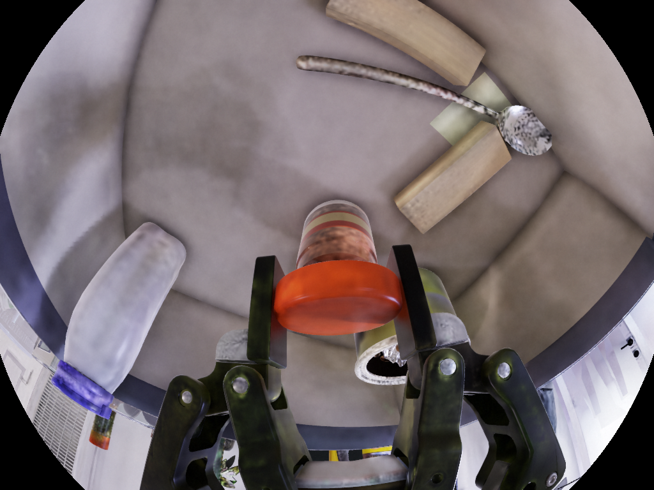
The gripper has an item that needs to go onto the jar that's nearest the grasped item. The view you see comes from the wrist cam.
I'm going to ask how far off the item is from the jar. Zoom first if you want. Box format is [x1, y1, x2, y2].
[160, 40, 490, 370]
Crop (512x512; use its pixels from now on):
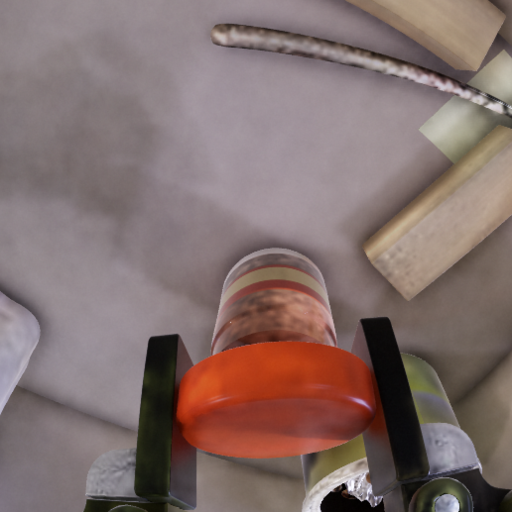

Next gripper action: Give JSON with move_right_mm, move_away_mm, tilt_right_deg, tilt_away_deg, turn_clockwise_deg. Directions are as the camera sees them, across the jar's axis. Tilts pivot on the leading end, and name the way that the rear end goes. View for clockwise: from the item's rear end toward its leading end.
{"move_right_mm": -0.1, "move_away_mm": 19.9, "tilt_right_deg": -1, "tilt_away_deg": -17, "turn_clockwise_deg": 0}

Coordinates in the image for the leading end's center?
(275, 391)

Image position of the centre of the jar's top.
(274, 380)

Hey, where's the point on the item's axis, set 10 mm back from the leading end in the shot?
(278, 433)

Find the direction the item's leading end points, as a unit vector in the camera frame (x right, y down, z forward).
[-0.04, -0.81, 0.59]

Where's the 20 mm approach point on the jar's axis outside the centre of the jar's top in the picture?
(276, 433)

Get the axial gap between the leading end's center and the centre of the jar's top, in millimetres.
22.1 mm

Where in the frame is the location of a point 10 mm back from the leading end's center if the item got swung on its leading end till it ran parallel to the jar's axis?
(276, 427)

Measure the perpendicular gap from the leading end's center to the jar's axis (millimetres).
19.9 mm
